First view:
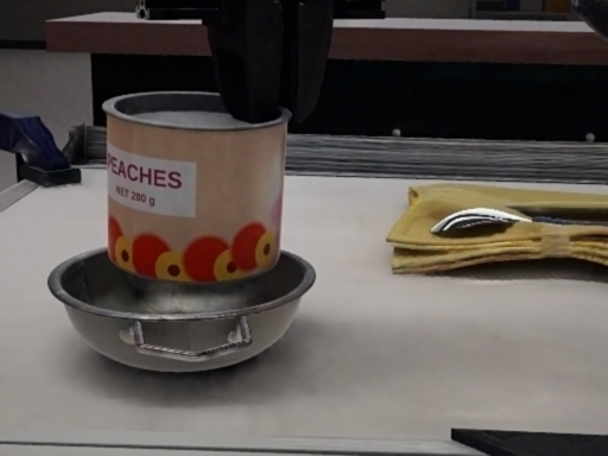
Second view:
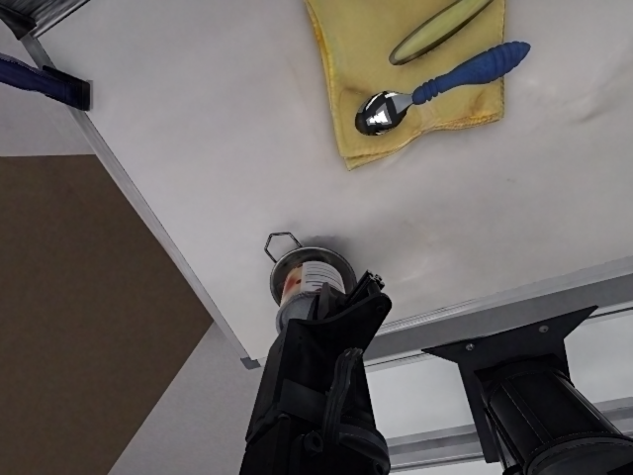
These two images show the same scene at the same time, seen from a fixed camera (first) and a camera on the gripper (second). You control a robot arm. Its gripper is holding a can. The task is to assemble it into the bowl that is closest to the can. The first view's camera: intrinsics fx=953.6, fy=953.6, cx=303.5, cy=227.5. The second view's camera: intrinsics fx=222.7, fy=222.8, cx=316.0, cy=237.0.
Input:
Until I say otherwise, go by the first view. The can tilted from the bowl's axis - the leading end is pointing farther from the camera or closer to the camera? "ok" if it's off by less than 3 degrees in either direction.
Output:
Farther
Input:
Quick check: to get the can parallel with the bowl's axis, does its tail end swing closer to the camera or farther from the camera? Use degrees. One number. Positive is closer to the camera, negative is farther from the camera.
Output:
-3.7
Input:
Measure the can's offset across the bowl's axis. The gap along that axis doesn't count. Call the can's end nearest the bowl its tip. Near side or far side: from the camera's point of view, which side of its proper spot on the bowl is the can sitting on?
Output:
Far side
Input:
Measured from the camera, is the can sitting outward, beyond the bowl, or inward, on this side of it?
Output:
Outward
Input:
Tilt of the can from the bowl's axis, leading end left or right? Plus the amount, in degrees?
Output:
Left, 2.2 degrees
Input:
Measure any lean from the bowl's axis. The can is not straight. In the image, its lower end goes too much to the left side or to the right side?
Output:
left
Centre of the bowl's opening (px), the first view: [183, 272]
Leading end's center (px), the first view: [194, 253]
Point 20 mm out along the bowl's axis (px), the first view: [183, 220]
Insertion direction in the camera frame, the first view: [-0.02, 0.97, 0.26]
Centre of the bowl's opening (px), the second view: [313, 287]
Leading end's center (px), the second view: [314, 286]
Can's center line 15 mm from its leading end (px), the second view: [314, 295]
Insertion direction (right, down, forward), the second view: [0.06, -0.35, 0.94]
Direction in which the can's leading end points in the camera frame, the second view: [-0.01, -0.38, 0.93]
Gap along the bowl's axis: 0.006 m
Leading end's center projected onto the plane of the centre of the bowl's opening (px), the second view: [314, 283]
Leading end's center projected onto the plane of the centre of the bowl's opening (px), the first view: [194, 269]
